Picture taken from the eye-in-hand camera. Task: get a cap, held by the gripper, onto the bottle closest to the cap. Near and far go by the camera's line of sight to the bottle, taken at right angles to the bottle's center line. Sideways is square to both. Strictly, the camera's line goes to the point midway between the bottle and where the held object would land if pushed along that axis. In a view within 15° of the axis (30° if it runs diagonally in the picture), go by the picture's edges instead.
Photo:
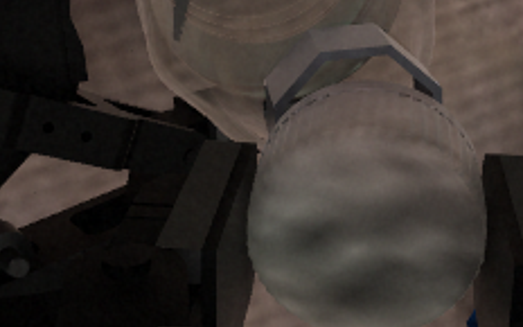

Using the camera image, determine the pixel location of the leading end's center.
[368, 181]
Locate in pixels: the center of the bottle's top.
[360, 129]
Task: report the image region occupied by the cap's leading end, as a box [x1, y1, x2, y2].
[258, 79, 479, 275]
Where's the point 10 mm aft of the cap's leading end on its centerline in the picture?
[366, 216]
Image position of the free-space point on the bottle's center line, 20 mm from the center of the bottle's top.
[387, 179]
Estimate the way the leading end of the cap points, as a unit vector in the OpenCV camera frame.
[0.05, -0.43, 0.90]
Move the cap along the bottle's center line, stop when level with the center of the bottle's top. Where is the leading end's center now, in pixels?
[362, 169]
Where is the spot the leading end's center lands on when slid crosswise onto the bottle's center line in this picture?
[366, 140]
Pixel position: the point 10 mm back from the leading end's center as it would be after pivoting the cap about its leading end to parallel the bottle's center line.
[382, 208]
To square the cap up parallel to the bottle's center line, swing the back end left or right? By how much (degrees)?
Right, 13°
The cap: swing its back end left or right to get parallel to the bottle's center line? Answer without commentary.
Right
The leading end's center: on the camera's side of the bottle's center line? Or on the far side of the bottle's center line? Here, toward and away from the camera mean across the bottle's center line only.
Far side
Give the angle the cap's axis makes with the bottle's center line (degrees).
13°
